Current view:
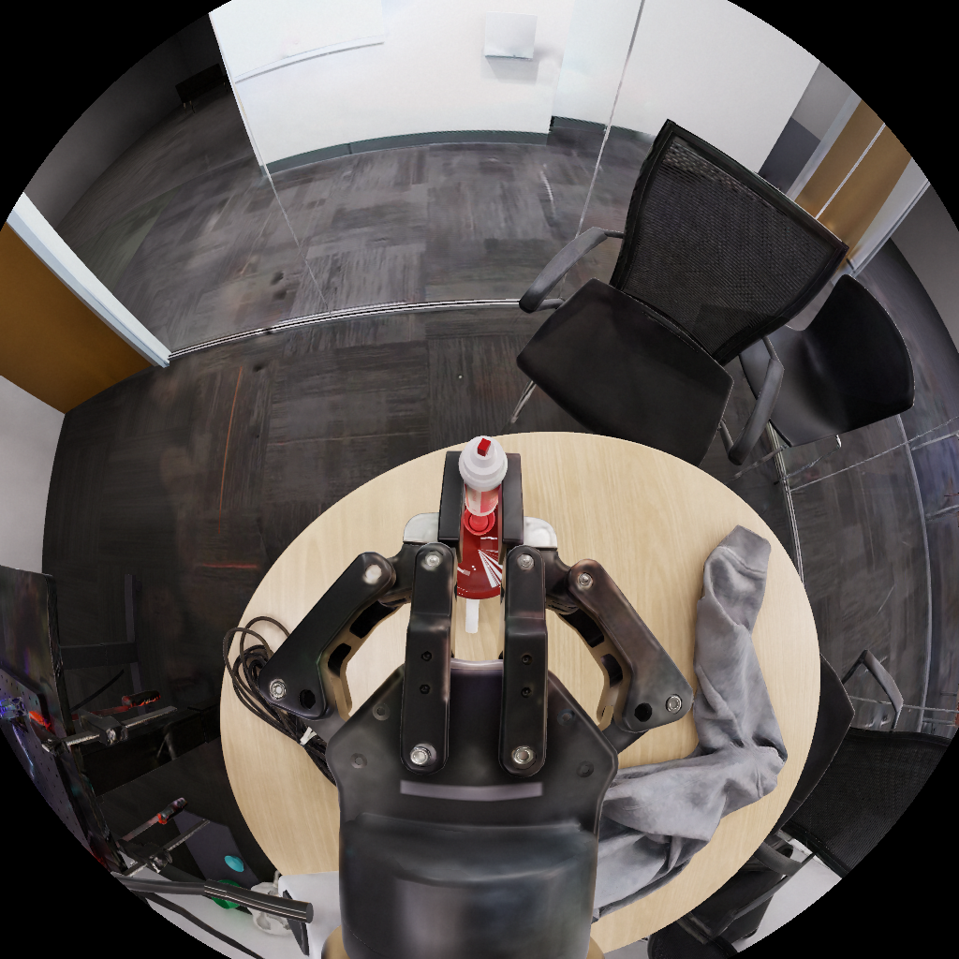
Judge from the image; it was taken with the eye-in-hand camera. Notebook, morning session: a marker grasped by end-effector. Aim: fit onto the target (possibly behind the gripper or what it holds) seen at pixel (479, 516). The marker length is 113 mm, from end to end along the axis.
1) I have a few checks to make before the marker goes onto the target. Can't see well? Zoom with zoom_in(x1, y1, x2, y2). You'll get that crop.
zoom_in(450, 460, 550, 560)
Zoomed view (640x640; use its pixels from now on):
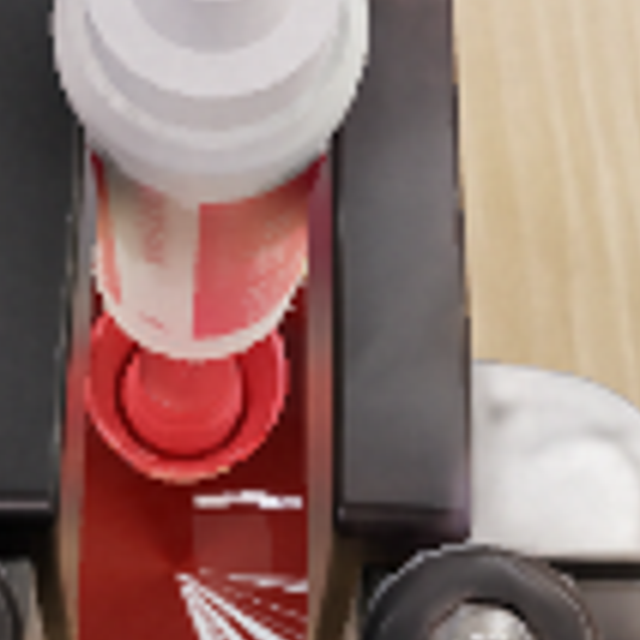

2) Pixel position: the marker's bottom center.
(196, 261)

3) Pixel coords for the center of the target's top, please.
(186, 364)

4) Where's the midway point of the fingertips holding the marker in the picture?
(207, 35)

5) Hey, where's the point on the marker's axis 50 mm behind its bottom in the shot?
(202, 158)

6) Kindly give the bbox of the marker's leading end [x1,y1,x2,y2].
[95, 163, 297, 361]

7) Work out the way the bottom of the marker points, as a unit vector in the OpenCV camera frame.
[0.00, 0.20, 0.98]

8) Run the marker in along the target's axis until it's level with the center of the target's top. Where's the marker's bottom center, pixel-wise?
(196, 266)

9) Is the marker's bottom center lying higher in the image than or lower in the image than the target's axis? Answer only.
Higher

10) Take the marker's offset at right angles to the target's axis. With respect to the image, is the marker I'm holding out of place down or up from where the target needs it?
up

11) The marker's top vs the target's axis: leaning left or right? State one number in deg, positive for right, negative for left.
-1

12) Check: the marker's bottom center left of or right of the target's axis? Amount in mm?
Right, 0.9 mm
